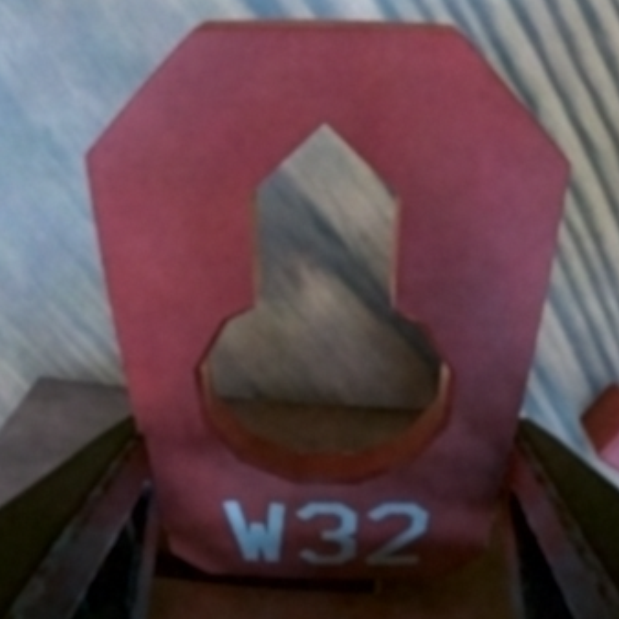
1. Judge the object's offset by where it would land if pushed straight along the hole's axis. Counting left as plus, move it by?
18.3 mm

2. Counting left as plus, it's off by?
-18.3 mm

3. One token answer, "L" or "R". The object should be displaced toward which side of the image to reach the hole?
L

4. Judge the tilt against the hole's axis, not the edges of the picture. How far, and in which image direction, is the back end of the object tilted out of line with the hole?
4° to the left

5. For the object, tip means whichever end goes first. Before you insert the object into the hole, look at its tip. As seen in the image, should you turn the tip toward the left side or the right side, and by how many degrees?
The left side, 4 degrees

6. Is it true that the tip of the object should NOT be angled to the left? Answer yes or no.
no

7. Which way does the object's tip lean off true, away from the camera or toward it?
Away

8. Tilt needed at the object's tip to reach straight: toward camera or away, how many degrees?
Toward, 9°

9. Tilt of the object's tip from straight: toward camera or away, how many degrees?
Away, 9°
